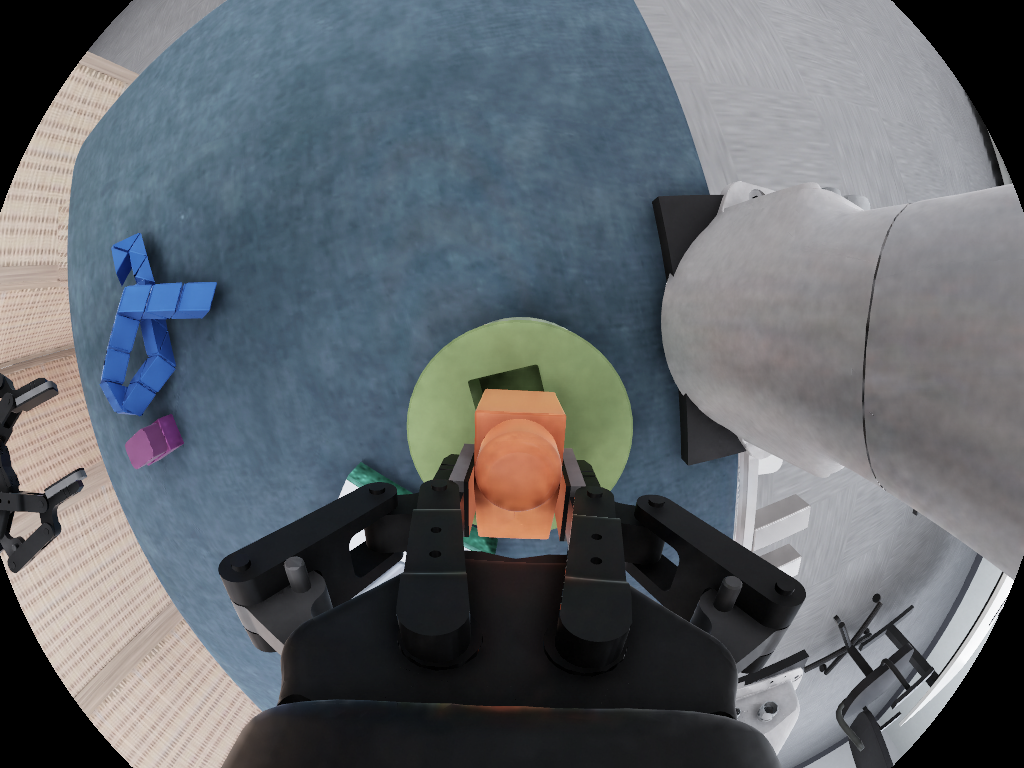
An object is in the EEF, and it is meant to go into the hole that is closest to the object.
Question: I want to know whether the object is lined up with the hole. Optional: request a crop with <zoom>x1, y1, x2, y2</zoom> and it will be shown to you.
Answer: <zoom>360, 260, 660, 560</zoom>
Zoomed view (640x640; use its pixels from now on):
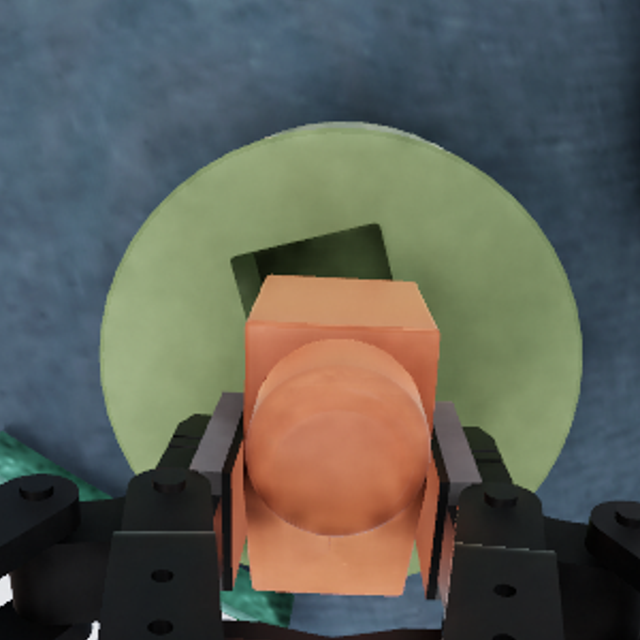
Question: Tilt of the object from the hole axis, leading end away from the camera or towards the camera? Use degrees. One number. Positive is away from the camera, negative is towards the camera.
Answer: 1
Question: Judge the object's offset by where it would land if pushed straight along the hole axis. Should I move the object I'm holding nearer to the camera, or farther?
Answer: I should move it nearer.
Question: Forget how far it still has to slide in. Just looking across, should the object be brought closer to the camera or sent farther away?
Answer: closer
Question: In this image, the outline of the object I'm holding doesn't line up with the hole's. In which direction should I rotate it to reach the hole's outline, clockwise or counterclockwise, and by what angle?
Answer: Counterclockwise, 16°.
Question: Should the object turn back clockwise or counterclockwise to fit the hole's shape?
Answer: counterclockwise
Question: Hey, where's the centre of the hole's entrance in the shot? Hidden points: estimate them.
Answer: (339, 379)
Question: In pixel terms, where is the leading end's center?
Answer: (336, 423)
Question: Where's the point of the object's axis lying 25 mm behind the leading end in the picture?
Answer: (333, 474)
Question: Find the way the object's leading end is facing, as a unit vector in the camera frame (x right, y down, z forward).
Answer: [0.03, -0.19, 0.98]
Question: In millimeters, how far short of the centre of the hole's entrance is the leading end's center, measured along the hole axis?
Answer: 12 mm
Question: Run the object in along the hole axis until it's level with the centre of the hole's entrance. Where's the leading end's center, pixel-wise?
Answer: (337, 402)
